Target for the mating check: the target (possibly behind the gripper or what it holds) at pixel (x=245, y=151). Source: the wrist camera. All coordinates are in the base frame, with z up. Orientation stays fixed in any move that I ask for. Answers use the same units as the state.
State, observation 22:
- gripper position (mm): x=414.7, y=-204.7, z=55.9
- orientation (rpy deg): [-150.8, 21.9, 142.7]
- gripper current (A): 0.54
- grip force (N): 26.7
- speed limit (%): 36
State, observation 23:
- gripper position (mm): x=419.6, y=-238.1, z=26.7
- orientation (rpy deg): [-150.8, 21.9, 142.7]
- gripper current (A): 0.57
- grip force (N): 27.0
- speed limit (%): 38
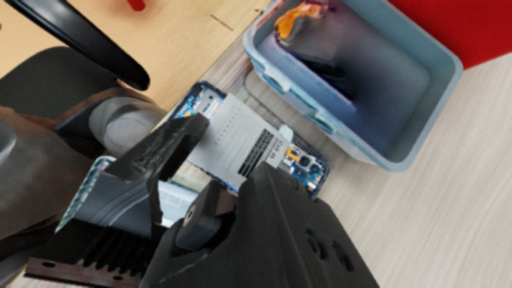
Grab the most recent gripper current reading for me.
0.57 A

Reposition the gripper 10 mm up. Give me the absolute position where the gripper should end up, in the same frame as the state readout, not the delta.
x=419.6, y=-238.1, z=36.7

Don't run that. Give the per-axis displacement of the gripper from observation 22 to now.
x=4.9, y=-33.4, z=-29.2
